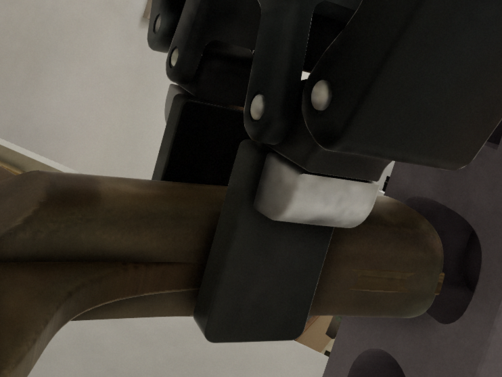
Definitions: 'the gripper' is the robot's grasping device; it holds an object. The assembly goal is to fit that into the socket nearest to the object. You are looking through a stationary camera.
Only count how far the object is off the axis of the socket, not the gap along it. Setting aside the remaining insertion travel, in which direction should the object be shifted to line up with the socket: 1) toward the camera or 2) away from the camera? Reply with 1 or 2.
1
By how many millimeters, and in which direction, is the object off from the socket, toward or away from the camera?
1.9 mm away from the camera
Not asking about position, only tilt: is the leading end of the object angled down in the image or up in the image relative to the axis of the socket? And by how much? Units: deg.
5° up
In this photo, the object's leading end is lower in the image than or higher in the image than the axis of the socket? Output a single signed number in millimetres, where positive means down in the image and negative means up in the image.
0.3
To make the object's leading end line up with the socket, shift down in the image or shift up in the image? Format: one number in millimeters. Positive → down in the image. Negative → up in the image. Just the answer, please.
-0.3
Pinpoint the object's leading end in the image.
(400, 253)
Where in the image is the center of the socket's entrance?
(427, 256)
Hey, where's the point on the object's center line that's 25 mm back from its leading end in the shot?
(320, 251)
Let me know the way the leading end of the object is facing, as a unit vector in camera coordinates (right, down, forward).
[0.86, 0.16, 0.49]
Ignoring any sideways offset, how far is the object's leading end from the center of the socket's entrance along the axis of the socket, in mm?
8.1 mm
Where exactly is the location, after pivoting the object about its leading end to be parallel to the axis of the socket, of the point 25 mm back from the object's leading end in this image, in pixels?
(322, 242)
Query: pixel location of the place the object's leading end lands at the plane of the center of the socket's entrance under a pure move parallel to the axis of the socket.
(422, 256)
